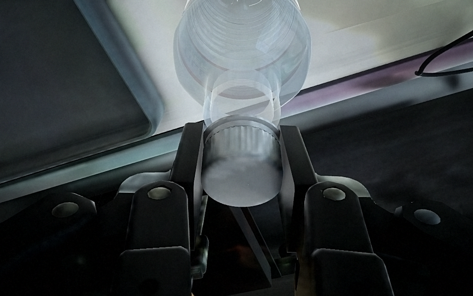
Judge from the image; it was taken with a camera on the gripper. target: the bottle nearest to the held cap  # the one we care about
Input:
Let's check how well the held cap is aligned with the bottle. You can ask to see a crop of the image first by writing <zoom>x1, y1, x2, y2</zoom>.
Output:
<zoom>180, 70, 350, 240</zoom>
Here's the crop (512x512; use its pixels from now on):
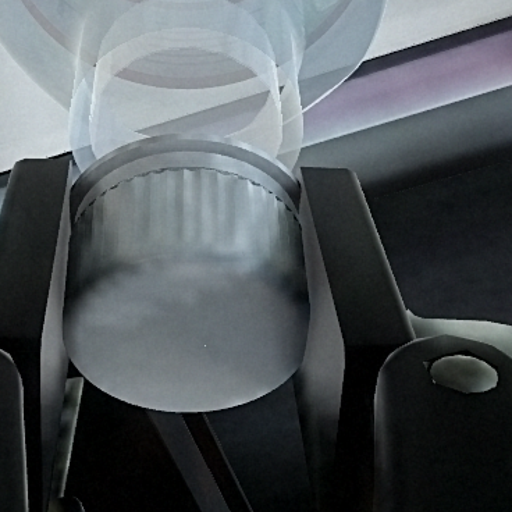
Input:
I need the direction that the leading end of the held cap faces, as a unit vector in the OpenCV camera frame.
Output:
[0.00, -0.71, 0.70]
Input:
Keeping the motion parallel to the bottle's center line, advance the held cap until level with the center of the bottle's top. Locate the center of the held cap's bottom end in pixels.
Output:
(187,167)
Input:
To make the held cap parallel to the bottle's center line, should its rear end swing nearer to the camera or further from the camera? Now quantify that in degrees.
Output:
nearer, 7.7 degrees
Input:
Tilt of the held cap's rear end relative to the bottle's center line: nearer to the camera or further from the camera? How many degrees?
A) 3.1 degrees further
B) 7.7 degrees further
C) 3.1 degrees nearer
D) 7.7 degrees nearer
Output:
B
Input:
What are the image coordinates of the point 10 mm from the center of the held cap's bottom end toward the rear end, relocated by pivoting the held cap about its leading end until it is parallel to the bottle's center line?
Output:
(186,284)
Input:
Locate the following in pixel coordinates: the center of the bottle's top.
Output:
(185,133)
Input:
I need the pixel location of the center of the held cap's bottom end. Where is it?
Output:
(186,225)
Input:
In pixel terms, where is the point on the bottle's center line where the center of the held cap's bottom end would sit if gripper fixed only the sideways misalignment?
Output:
(185,190)
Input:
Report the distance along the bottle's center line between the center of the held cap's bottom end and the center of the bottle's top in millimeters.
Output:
11.2 mm
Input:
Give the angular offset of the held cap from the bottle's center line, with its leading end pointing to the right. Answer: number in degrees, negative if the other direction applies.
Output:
-0.7
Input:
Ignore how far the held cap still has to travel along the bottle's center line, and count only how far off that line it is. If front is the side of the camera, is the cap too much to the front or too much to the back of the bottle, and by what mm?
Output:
Too much to the back, 4.7 mm.
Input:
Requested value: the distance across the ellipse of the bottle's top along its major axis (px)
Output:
193 px
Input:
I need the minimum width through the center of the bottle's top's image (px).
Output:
162 px
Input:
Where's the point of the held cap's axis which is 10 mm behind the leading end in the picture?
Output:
(187,293)
